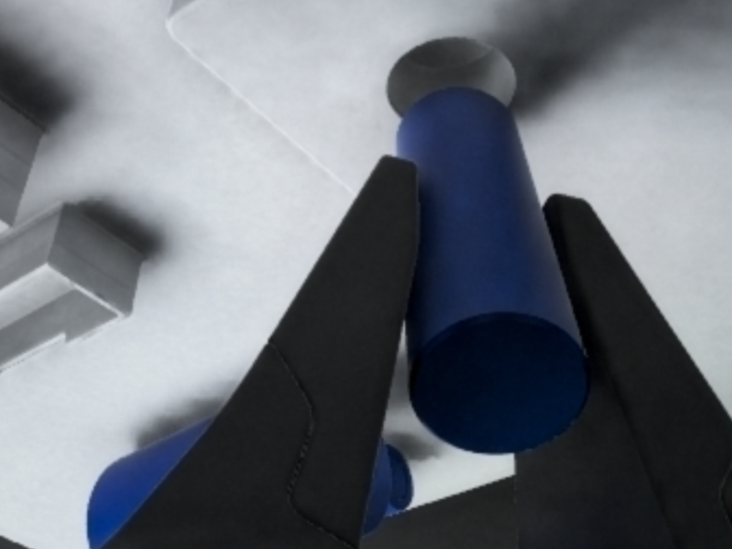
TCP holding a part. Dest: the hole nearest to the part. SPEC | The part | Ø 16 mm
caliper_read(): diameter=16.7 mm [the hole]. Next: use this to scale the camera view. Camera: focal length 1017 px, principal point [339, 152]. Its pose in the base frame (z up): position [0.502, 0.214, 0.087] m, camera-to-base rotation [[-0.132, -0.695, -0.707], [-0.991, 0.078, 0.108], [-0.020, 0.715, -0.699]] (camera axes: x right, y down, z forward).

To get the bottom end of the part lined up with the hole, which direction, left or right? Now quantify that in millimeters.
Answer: 0.1 mm left

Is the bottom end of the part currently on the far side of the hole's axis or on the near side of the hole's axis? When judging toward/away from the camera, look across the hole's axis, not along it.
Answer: Far side

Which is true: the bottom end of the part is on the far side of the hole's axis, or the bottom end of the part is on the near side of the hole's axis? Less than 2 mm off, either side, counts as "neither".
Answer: Far side

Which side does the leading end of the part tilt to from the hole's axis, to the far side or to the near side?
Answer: Far side

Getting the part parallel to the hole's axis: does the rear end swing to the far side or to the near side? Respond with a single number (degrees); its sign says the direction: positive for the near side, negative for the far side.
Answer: -18

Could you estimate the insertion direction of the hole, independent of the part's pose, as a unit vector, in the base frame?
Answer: [0.00, 0.00, -1.00]

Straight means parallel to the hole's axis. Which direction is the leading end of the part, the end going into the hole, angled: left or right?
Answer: left

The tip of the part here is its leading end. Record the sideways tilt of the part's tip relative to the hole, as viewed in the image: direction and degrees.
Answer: Left, 2°

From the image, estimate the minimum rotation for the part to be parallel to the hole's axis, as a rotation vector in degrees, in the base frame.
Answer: [-2, -18, 0]

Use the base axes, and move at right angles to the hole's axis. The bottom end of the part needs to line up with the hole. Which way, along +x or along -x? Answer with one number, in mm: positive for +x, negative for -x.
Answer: 4.0

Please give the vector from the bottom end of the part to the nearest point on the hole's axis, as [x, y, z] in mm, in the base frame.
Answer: [4.0, 0.2, 0.0]

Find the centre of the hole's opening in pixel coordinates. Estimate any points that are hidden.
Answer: [451, 87]

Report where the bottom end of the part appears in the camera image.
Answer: [456, 141]

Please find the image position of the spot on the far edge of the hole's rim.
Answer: [454, 133]

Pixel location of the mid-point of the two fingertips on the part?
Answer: [457, 204]

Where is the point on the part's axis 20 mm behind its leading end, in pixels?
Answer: [470, 220]

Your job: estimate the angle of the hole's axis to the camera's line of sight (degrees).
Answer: 42

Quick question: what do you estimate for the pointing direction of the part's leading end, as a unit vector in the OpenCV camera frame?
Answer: [0.03, -0.45, 0.89]

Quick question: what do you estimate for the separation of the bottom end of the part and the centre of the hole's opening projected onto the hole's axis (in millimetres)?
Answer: 6.1

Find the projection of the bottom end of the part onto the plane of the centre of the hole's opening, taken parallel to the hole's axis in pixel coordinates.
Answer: [453, 109]

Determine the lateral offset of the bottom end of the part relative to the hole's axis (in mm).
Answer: 4.0
